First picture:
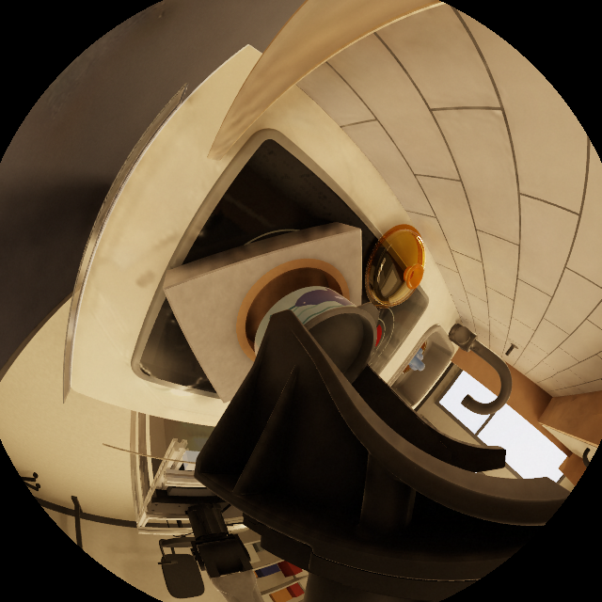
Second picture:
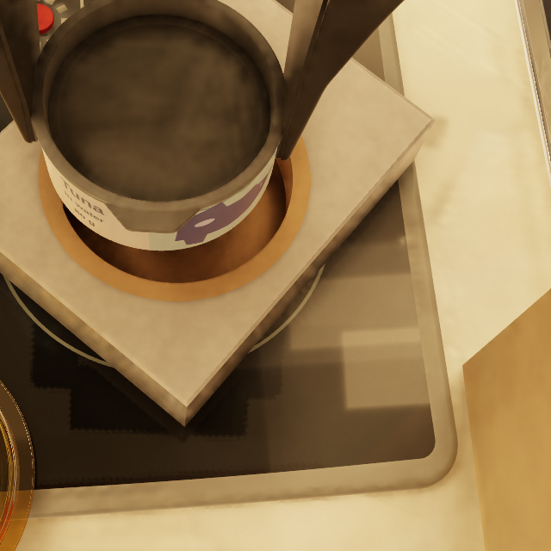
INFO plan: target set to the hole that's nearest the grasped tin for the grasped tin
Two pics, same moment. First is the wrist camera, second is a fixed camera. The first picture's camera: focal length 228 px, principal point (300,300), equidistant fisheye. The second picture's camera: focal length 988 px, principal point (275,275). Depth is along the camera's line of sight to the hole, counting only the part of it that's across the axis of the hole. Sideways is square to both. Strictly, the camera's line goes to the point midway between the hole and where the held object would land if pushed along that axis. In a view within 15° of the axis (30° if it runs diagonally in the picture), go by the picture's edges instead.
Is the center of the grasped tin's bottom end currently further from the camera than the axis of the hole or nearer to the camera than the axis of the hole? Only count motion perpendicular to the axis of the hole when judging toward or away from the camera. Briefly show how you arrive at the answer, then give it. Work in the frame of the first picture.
The first picture: leading end at (305,335), hole at (298,320)
The second picture: leading end at (161,144), hole at (176,172)
Let g be the gap along the axis, d the offset away from the first picture's camera, and s the offset to the right in the first picture
s ≈ -3.4 mm
In the first picture it looks 9.7 mm out along the axis: 0.66 g + 0.75 d + 0.01 s = 9.7
In the second picture it looks -4.6 mm across the axis (right is positive): -0.97 d - 0.24 s = -4.6
Solving: g = 8.4 mm, d = 5.6 mm
Answer: Further
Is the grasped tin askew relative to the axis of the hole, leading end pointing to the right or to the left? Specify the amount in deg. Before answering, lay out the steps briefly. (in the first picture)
Leading end at (305,335)
10 mm back along its center line: (313,344)
If it were straight, that would be at (313,344)
The difference has a component of 0.3 px to the right
At about 1.72 px/mm, that's 0.3 / 1.72 = 0.2 mm
Its rear end leans asin(0.2 / 10) = 1° that way, so its leading end points to the left
Answer: Left, 1 deg
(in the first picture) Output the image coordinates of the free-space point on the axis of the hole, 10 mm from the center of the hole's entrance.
(306,328)
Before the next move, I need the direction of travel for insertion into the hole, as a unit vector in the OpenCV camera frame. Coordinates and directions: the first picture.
[-0.45, -0.43, 0.78]
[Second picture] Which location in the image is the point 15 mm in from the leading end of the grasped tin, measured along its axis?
(160,119)
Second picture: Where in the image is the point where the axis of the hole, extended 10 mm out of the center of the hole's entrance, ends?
(177,157)
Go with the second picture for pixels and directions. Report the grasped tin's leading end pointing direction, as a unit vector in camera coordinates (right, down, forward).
[-0.10, 0.32, 0.94]
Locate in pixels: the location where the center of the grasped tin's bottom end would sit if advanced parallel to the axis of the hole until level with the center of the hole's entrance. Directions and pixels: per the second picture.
(161,157)
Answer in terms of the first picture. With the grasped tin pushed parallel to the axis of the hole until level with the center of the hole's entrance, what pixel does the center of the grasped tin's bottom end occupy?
(299,328)
